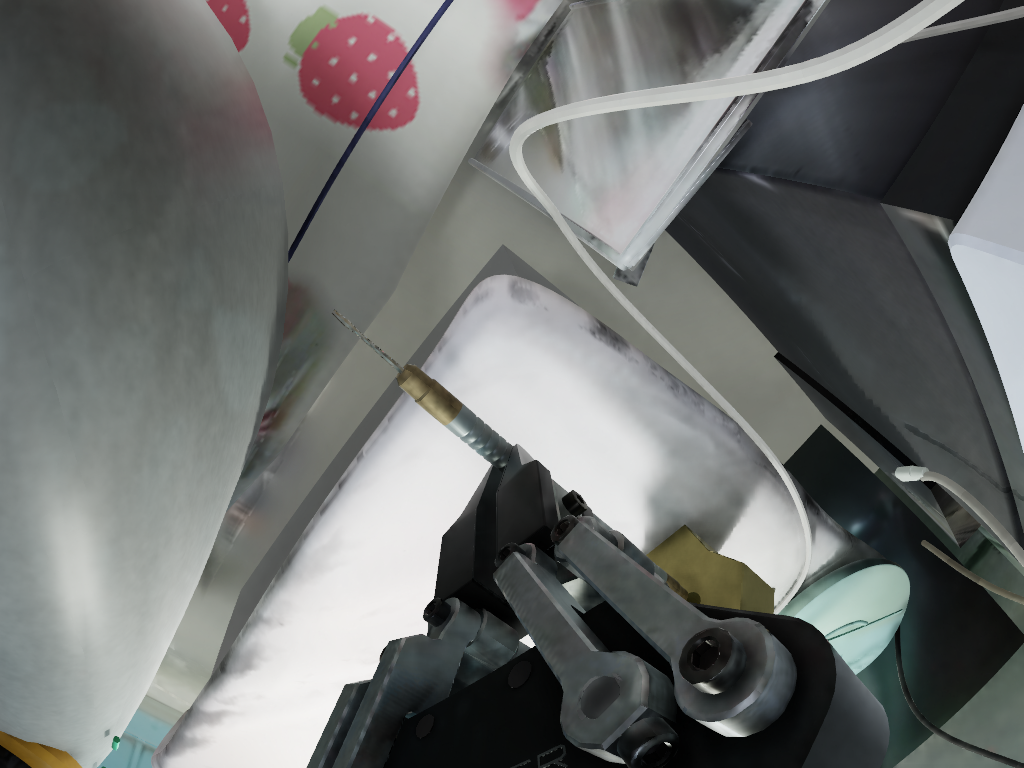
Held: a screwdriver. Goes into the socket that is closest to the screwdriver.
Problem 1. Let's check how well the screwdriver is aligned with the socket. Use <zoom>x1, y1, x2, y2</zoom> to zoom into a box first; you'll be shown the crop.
<zoom>650, 520, 750, 620</zoom>
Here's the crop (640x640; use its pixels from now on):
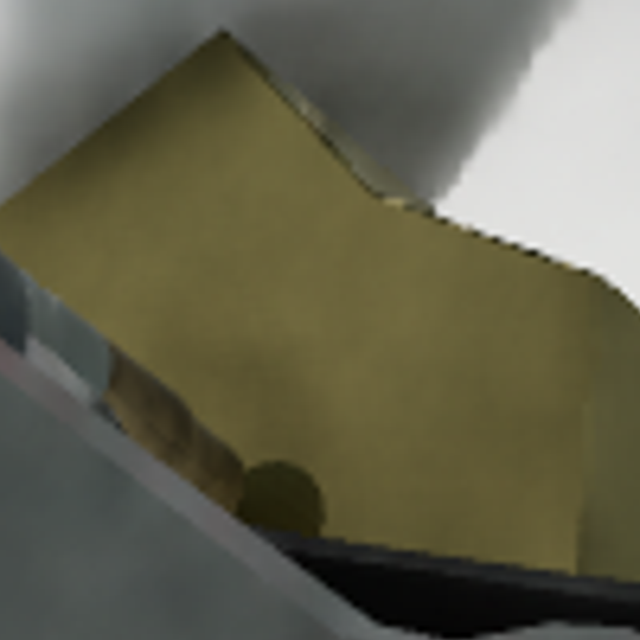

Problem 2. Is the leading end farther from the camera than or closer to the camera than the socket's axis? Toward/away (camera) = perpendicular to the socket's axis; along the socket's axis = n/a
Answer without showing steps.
farther

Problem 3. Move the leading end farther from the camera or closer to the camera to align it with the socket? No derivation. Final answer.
closer
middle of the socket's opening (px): [258, 531]
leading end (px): [204, 500]
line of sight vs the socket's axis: 39 deg
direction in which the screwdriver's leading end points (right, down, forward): [0.69, 0.63, 0.36]
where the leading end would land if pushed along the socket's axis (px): [222, 512]
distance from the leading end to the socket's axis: 3.3 mm
